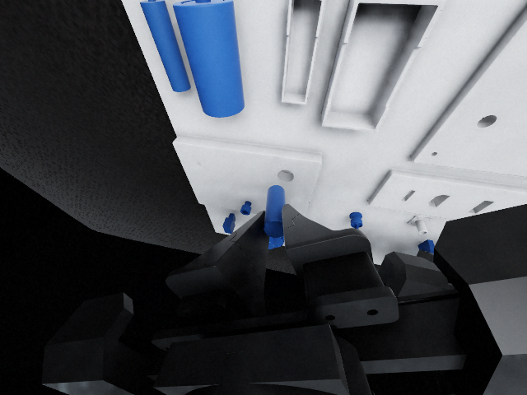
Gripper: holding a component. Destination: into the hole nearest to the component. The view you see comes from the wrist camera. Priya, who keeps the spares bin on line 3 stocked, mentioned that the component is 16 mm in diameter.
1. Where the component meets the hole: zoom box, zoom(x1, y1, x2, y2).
zoom(220, 110, 380, 270)
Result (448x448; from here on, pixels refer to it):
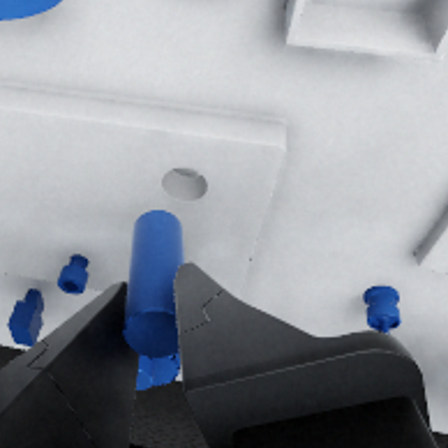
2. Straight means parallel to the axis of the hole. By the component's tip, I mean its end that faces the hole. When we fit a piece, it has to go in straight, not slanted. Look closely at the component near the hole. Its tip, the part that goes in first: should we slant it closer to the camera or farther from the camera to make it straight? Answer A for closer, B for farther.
A
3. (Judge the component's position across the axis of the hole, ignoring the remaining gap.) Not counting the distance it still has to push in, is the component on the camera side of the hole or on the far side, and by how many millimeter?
On the camera side, 8.6 mm.
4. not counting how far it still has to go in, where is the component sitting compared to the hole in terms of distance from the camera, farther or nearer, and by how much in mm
nearer, 8.6 mm
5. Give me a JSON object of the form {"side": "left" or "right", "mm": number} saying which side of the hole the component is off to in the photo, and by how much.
{"side": "left", "mm": 5.6}
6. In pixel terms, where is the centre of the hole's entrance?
(184, 185)
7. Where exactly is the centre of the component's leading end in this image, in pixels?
(157, 231)
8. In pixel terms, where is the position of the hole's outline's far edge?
(180, 201)
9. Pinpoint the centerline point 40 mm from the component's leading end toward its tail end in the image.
(156, 310)
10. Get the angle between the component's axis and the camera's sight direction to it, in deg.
31°
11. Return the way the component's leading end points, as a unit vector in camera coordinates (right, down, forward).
[0.06, -0.53, 0.85]
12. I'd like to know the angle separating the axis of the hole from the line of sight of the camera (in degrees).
45°
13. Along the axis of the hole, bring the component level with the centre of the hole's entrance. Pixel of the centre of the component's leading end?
(172, 165)
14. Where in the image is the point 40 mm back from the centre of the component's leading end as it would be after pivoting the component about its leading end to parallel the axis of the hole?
(133, 340)
